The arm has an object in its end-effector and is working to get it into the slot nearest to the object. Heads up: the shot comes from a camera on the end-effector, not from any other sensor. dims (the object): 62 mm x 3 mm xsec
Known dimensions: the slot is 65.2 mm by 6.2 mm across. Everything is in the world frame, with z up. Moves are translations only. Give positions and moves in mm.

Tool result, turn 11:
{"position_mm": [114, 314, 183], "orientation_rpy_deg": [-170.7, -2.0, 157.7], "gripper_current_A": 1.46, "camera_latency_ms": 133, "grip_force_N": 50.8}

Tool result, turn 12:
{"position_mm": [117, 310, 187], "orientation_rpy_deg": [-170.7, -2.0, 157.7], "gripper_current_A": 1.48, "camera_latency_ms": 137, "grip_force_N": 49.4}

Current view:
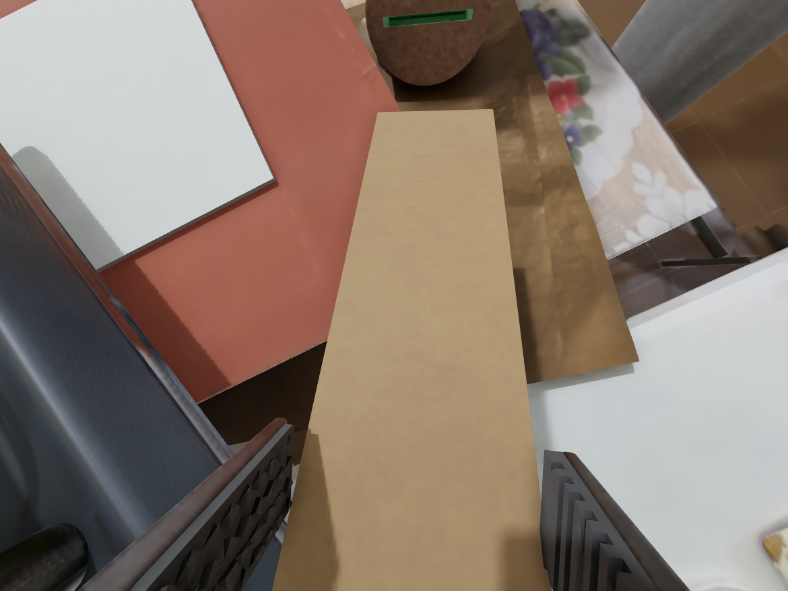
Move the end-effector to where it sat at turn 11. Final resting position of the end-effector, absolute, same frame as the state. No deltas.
[114, 314, 183]
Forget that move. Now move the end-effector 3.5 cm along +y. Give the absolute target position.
[117, 345, 187]
